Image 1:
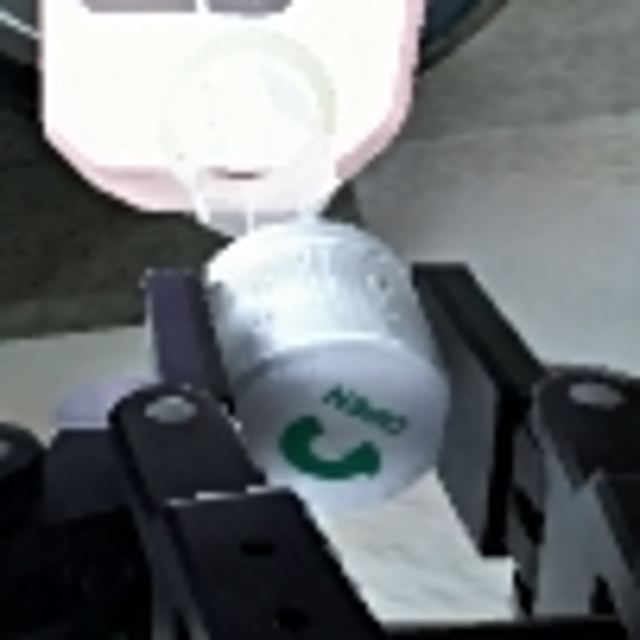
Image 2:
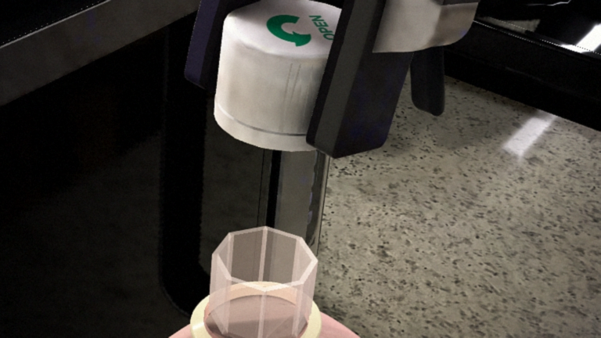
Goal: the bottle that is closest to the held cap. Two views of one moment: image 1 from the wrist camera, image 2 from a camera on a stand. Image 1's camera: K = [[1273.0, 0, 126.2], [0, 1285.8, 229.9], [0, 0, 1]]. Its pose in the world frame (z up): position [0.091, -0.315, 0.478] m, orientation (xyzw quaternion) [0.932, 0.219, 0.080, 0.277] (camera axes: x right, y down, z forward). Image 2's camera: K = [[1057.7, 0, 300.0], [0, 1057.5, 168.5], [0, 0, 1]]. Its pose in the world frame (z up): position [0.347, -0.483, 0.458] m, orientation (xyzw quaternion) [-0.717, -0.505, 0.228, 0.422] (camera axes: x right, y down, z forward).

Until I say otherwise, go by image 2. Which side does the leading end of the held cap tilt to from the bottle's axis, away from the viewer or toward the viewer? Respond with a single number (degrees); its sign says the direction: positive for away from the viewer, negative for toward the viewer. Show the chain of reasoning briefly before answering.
If it were straight, the held cap would be seen about 60° from end-on
It's seen about 59° from end-on
Its rear end leans 60 - 59 = 1° toward the viewer, so its leading end points away from the viewer
So: +1
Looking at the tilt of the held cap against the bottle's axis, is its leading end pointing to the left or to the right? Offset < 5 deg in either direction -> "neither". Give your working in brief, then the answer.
Leading end at (285, 117)
20 mm back along its center line: (295, 36)
If it were straight, that would be at (294, 35)
The difference has a component of 0.6 px to the right
At about 4.72 px/mm, that's 0.6 / 4.72 = 0.1 mm
Its rear end leans asin(0.1 / 20) = 0° that way
So: neither
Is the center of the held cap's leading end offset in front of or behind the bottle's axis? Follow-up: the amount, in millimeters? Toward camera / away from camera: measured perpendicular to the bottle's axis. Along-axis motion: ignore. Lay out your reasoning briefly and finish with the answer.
Image 2: leading end at (285, 117), bottle at (265, 257)
Image 1: leading end at (296, 314), bottle at (262, 180)
Let g be the gap along the axis, d the offset away from image 2's camera, and s the offset to the right in image 2
s ≈ 1.3 mm
In image 2 it looks 31.3 mm out along the axis: 0.79 g + 0.61 d = 31.3
In image 1 it looks 18.6 mm out along the axis: 0.53 g - 0.77 d - 0.34 s = 18.6
Solving: g = 38.3 mm, d = 1.7 mm
So: Behind, 1.7 mm
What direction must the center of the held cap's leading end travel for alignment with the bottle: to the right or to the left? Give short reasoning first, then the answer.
Leading end at (285, 117), bottle at (265, 257)
Gap along the axis ≈ 38.3 mm
Pushed straight on, it lands at (271, 253)
Its miss has a component of 5.3 px to the right
Scale that way ≈ 4.15 px/mm
Offset = 5.3 / 4.15 = 1.3 mm
So: Left
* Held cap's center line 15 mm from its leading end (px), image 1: (315, 388)
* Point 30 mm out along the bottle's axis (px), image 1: (287, 291)
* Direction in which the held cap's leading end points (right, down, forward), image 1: [-0.05, -0.56, 0.83]
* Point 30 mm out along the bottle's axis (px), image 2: (276, 152)
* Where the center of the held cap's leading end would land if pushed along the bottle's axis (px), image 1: (263, 169)
